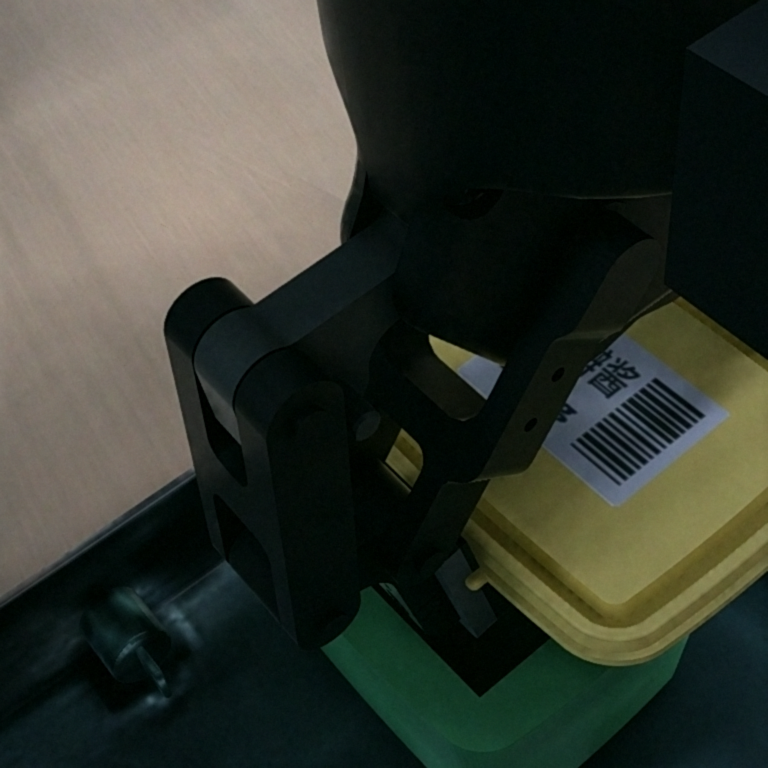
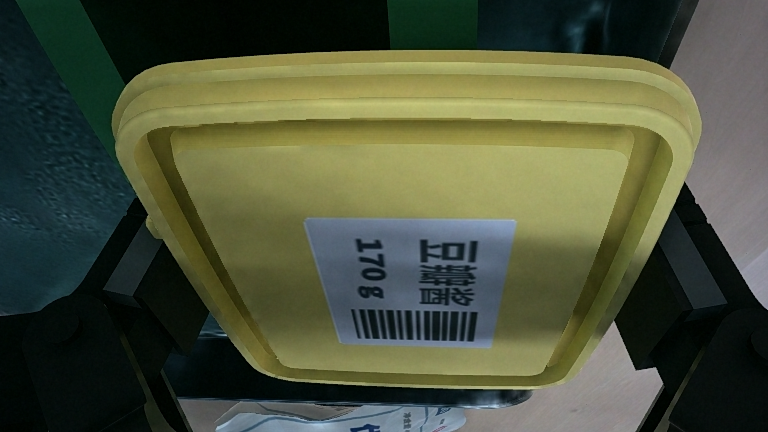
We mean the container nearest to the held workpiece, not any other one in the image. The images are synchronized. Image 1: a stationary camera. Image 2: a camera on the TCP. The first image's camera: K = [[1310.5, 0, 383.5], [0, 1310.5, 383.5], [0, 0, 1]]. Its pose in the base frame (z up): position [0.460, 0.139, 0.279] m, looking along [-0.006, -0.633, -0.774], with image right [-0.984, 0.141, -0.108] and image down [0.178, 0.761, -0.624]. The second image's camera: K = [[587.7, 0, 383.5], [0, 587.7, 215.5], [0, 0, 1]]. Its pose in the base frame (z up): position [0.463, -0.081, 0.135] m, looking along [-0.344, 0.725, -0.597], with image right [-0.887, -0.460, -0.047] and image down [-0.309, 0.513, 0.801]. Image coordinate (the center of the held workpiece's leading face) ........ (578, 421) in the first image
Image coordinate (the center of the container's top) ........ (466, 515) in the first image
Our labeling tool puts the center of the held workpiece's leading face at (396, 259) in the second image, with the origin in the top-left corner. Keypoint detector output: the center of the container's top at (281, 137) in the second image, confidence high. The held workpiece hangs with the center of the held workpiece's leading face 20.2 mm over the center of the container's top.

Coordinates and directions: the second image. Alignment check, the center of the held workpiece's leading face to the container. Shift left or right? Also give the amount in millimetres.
left, 23 mm
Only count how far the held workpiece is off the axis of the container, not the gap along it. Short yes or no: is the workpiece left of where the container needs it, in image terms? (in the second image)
No
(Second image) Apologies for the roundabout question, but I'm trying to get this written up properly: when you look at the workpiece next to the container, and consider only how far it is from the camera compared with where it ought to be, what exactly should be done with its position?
Move it closer to the camera
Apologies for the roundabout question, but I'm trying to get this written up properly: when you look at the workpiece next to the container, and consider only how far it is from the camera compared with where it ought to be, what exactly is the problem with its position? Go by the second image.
It's too far from the camera
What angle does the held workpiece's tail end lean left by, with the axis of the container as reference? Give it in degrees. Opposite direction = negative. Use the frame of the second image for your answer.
0
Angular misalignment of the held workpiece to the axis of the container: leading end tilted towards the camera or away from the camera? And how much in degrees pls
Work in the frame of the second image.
towards, 1°
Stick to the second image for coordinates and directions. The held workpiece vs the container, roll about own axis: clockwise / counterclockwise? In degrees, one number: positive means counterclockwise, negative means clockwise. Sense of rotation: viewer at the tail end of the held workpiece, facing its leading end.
+1
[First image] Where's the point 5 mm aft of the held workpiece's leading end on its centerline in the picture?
(578, 405)
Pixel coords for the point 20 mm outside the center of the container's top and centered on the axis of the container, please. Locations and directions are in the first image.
(460, 456)
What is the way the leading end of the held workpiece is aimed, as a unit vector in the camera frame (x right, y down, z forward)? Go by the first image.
[0.11, 0.61, 0.78]
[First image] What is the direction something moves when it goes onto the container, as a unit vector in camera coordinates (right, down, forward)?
[0.11, 0.62, 0.77]
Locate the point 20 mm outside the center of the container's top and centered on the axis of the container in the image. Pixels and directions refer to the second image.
(262, 226)
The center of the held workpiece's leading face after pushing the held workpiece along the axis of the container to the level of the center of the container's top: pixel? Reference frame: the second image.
(400, 170)
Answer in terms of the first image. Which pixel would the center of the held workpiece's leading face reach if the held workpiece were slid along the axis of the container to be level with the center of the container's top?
(577, 482)
